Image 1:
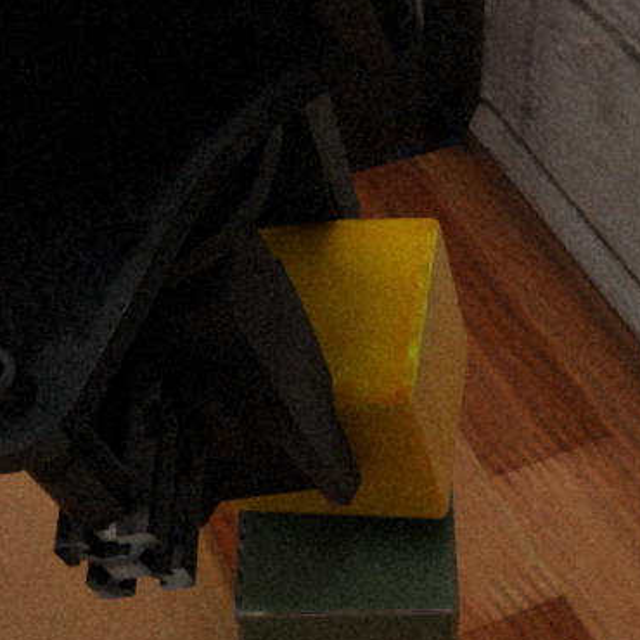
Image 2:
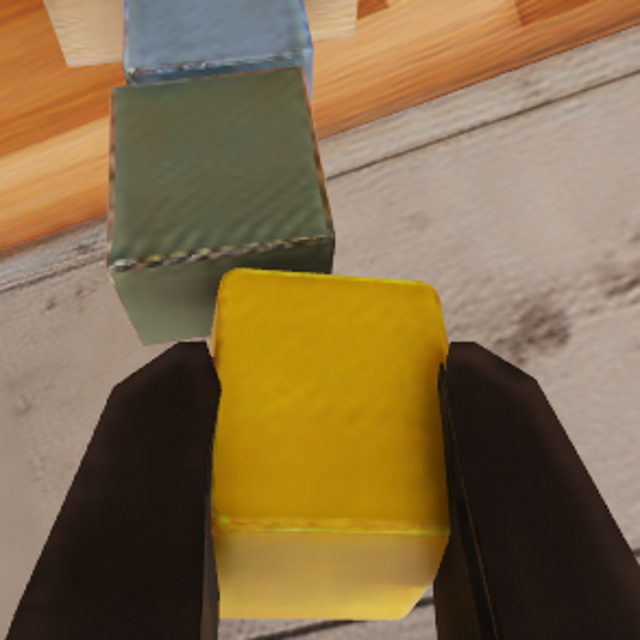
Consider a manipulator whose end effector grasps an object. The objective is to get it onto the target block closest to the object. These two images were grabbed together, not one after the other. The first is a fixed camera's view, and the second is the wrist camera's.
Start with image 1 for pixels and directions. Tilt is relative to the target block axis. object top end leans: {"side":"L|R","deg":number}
{"side":"L","deg":11}
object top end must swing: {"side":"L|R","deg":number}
{"side":"R","deg":11}
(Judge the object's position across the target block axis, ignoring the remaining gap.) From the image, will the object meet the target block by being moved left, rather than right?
Yes
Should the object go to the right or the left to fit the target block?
It should go to the left.
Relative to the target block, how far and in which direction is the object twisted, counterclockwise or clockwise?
It's twisted 10° clockwise.
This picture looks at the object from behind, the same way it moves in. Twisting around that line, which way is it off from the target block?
Clockwise.
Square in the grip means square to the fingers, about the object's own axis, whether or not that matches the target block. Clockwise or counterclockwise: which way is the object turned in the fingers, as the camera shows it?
clockwise
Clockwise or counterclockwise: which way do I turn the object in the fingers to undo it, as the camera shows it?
counterclockwise
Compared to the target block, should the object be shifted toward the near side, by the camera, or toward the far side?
Toward the near side, 11.1 mm.
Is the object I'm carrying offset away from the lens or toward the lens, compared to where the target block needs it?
It's offset away from the lens.
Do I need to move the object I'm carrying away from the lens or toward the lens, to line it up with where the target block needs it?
I need to move it toward the lens.
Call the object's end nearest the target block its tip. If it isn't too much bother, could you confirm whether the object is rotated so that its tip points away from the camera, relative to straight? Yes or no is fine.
Yes
